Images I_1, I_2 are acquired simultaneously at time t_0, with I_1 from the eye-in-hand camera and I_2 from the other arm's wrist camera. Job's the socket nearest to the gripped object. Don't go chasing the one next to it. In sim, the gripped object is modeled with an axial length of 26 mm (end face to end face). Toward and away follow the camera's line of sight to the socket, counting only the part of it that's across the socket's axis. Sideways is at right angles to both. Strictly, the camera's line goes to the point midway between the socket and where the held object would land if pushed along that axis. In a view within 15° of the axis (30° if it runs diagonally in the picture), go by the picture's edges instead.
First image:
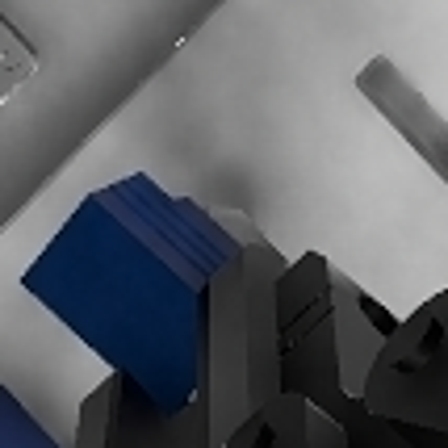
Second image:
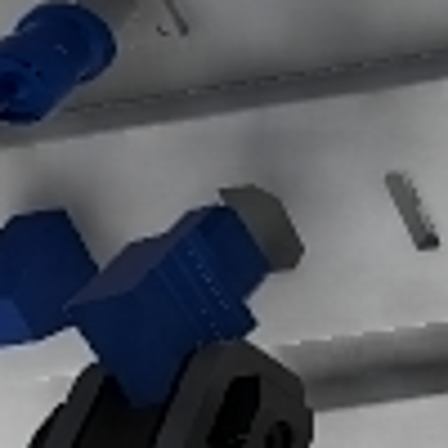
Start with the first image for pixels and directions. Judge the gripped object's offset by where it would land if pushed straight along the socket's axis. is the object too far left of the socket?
yes
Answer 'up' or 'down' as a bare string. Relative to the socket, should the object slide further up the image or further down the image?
down
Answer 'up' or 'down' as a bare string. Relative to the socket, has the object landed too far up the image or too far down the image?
up
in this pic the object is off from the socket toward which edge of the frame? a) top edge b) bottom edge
a
